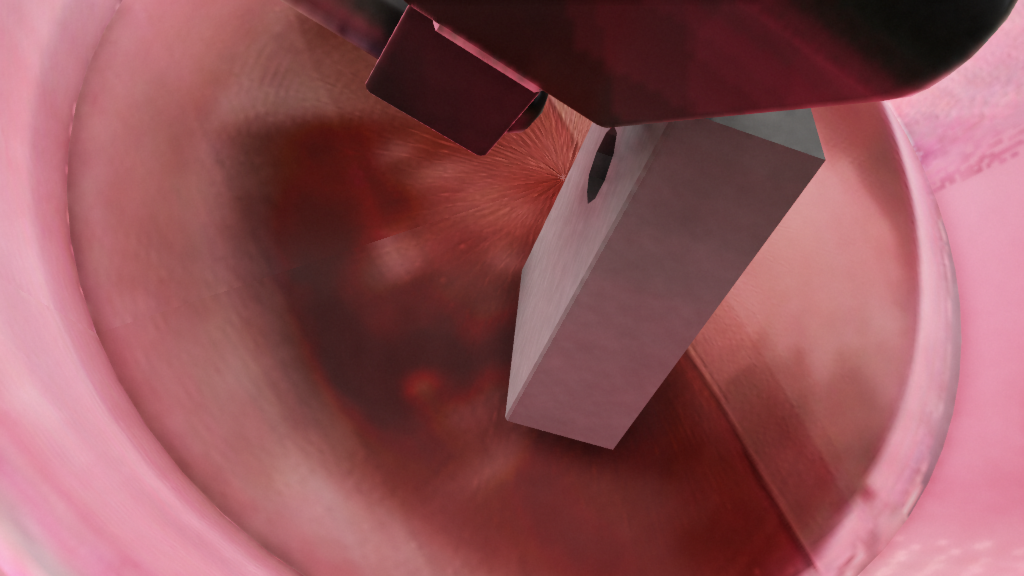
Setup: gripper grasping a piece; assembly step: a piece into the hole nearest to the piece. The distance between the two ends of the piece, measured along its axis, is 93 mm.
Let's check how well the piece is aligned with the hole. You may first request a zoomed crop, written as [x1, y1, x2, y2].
[210, 0, 730, 520]
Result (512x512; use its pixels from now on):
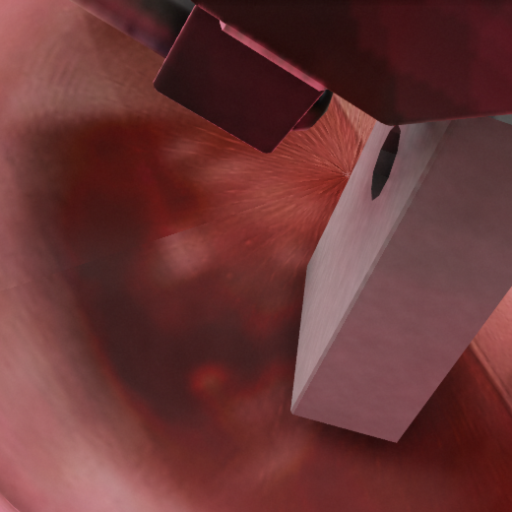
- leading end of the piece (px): (327, 110)
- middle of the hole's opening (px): (384, 162)
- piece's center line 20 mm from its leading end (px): (223, 45)
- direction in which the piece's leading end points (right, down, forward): [0.85, 0.47, 0.24]
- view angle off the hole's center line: 78°
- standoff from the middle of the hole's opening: 13 mm
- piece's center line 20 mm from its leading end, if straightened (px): (212, 71)
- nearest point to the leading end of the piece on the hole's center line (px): (313, 138)
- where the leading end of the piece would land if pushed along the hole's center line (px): (402, 135)
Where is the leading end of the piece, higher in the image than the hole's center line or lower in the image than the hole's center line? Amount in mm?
higher, 5 mm
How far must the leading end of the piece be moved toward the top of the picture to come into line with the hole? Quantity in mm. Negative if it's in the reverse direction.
-5
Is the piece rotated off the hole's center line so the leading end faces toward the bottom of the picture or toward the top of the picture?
down
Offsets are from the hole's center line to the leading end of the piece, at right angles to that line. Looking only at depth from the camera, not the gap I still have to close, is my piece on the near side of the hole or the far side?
It's on the near side.
